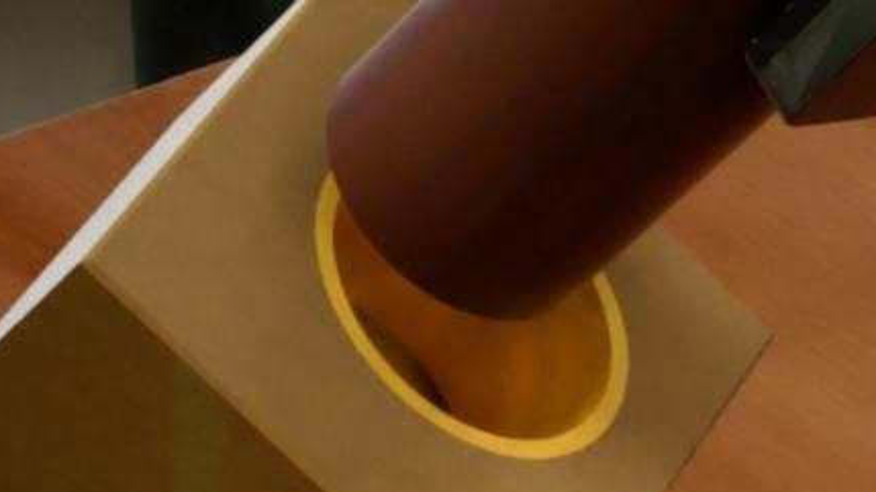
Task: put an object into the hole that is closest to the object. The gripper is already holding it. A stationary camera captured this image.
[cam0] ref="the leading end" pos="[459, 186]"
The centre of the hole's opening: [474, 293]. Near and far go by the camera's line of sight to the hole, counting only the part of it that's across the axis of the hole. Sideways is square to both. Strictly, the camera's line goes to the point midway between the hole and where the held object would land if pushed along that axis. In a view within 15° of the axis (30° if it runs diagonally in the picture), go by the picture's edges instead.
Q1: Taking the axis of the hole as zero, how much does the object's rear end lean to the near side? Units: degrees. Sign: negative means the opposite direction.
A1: 1
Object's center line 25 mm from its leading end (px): [625, 30]
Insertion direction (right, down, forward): [-0.62, 0.48, 0.62]
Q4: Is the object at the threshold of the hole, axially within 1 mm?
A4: No
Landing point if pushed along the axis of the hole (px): [415, 226]
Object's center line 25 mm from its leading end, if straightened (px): [629, 29]
